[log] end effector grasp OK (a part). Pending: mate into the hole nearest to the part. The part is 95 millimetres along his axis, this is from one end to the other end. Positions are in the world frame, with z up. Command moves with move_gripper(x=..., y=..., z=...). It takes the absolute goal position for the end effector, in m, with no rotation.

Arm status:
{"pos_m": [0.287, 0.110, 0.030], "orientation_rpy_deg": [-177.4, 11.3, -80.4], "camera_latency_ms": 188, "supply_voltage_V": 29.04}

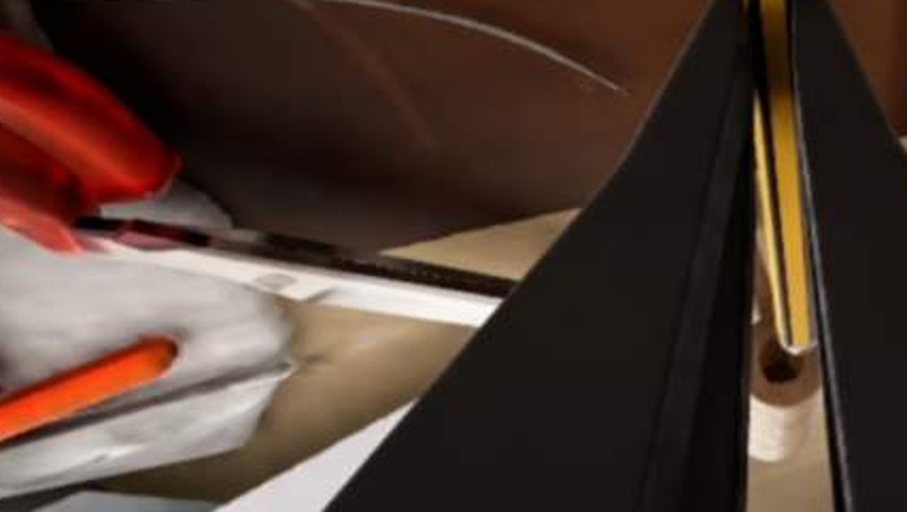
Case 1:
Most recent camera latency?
188 ms
